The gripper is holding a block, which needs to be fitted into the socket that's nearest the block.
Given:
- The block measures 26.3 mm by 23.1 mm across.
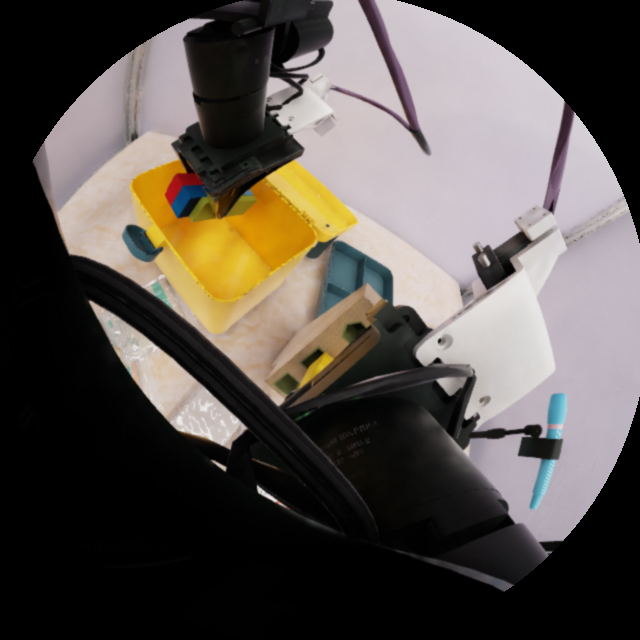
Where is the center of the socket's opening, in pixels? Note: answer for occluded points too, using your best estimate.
(318, 363)
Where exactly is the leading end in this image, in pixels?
(325, 366)
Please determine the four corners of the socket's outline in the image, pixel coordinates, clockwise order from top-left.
(301, 362), (318, 348), (336, 365), (318, 377)
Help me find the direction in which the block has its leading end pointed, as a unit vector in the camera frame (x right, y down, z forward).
[0.25, -0.40, 0.88]
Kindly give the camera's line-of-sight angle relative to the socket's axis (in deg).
39 deg
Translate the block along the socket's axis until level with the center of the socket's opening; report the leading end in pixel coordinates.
(326, 366)
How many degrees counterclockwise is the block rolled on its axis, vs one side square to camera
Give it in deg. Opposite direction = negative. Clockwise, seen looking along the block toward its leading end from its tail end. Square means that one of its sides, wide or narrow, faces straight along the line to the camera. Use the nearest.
-23
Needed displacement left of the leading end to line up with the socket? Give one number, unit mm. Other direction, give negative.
7.7
